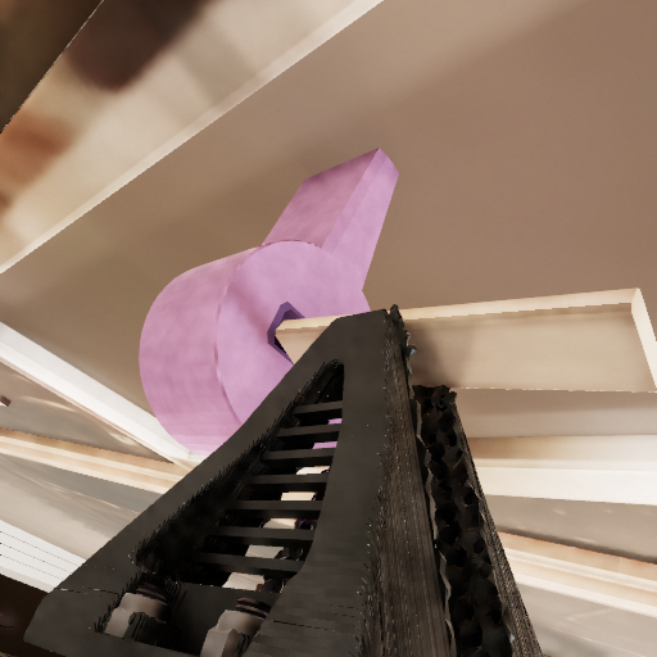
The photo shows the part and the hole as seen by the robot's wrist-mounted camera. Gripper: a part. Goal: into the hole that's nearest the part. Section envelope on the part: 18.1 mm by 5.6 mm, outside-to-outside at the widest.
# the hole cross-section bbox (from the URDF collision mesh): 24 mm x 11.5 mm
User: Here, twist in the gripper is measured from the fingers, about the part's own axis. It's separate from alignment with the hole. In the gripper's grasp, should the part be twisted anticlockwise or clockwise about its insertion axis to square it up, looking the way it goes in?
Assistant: Anticlockwise
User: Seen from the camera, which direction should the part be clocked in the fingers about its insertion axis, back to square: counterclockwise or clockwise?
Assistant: counterclockwise
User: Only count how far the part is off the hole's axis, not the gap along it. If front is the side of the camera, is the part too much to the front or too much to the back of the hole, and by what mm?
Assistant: Too much to the front, 11.5 mm.
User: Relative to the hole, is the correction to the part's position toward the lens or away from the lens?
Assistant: Away from the lens
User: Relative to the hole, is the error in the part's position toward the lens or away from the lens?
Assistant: Toward the lens
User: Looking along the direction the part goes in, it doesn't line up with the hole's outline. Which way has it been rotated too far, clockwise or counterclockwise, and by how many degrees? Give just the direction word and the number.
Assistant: clockwise 15
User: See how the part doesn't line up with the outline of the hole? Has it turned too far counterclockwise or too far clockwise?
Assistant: clockwise
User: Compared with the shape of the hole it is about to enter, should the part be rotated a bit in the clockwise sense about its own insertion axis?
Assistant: No
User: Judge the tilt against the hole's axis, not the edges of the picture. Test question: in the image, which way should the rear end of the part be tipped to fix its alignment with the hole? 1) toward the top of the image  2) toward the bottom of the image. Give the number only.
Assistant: 1
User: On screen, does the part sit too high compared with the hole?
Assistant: No
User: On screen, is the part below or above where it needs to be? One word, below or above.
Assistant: below
